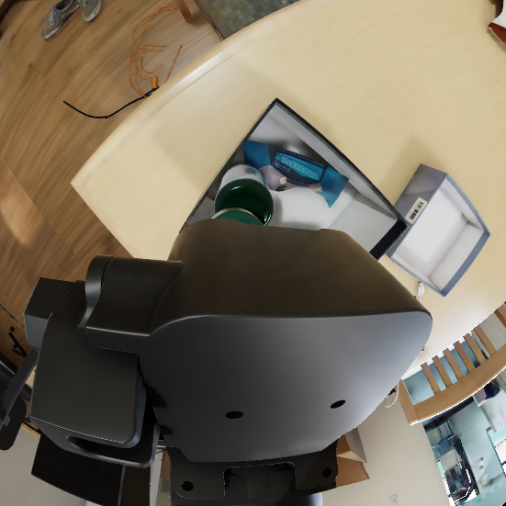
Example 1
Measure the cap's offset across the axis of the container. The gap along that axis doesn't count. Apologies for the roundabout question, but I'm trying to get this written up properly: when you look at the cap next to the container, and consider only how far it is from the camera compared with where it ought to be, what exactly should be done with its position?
Move it closer to the camera

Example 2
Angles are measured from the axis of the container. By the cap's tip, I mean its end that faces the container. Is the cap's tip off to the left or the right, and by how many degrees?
The left, 6°

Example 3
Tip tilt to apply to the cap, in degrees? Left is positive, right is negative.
-6°

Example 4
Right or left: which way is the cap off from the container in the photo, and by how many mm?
Left, 6.5 mm

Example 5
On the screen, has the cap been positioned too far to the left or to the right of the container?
It has been positioned too far to the left.

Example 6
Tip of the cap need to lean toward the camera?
Yes

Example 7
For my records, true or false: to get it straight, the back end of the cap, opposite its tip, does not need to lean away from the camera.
False
